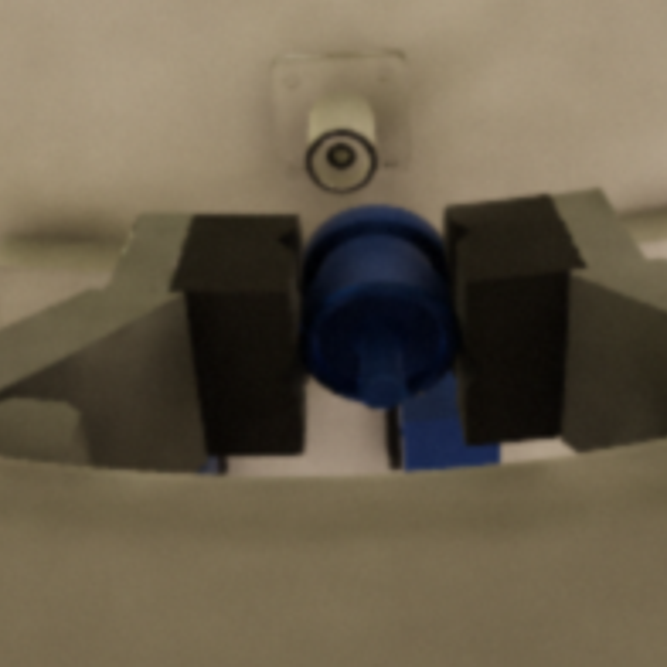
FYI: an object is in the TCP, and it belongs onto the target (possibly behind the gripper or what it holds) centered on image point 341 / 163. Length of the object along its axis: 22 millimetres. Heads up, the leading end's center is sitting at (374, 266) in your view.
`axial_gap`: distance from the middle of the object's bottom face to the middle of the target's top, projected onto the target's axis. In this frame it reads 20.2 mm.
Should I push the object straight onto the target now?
No. Shift the object 0.0032 m to the left and 0.0031 m nearer to the camera. Then slide it straight on.
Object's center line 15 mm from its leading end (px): (379, 347)
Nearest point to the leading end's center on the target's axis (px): (340, 240)
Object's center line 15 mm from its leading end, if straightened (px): (379, 347)
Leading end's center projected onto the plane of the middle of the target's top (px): (369, 185)
